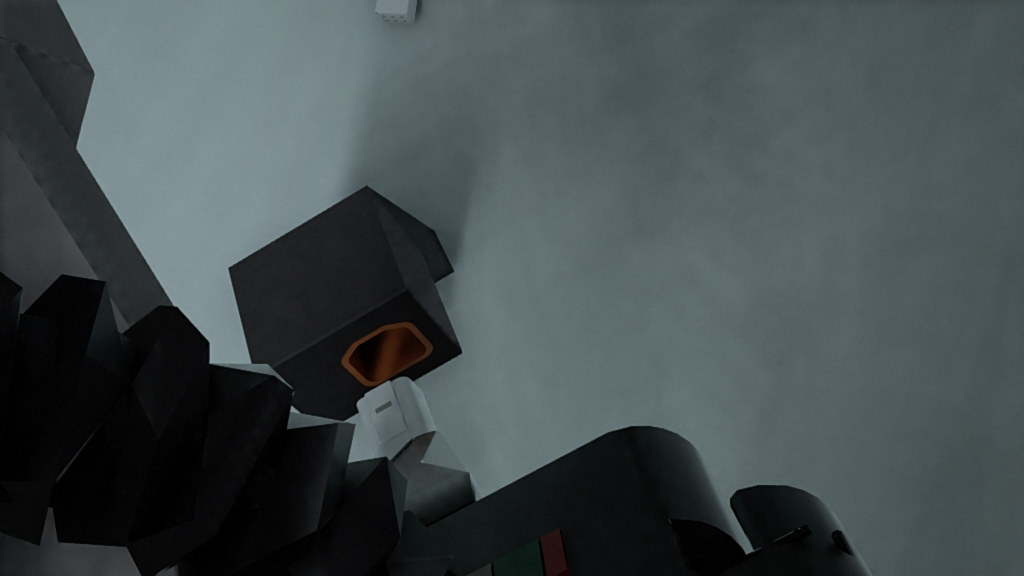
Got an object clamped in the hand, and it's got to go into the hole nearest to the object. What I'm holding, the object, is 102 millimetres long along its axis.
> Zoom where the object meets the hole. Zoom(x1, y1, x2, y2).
zoom(270, 320, 430, 480)
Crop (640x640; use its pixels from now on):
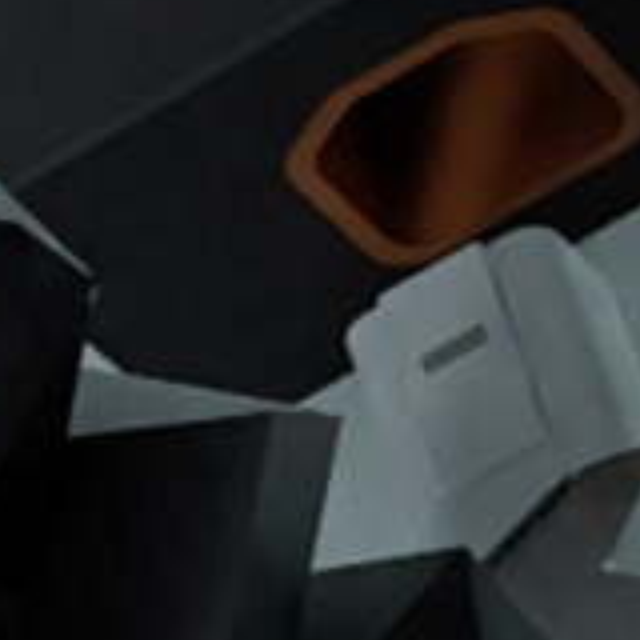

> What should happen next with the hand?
Tilt the object's rear end 3° closer to the camera, pivoting on its leading end. Shift the object 2.1 mm right and 1.7 mm closer to the camera. Then push it straight in.

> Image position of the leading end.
(478,312)

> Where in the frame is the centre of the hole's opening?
(471,139)

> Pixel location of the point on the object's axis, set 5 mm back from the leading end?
(512,409)

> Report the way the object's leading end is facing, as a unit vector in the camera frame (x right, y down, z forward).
[-0.34, -0.73, 0.60]

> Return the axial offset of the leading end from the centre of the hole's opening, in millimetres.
7.5 mm

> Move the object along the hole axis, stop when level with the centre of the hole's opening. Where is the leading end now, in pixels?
(433,179)
